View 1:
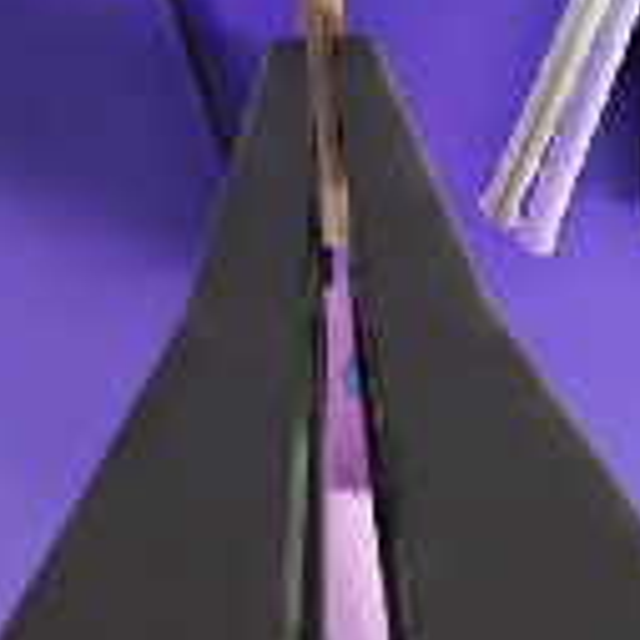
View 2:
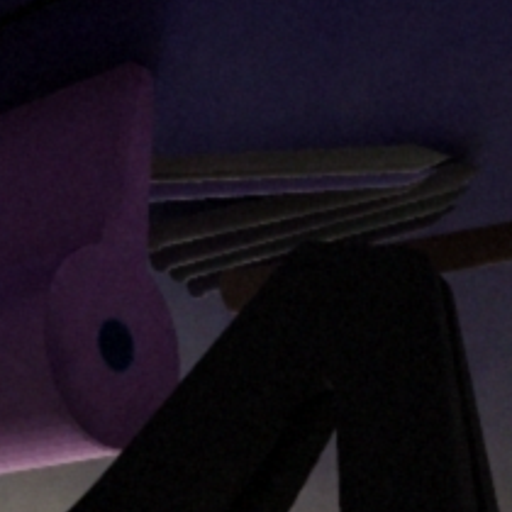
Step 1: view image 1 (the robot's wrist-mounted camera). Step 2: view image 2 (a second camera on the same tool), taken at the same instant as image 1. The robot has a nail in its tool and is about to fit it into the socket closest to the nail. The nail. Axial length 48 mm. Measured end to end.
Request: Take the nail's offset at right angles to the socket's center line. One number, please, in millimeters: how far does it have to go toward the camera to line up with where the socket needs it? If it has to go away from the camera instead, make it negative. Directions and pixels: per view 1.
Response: +3 mm
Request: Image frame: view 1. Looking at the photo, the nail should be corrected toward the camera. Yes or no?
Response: Yes
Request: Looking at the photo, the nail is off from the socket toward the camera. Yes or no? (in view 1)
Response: No
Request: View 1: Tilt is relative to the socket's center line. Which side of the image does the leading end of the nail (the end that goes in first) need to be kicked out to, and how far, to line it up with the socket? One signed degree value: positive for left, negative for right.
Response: -9°
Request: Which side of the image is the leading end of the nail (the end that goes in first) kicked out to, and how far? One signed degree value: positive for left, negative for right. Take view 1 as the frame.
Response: 9°
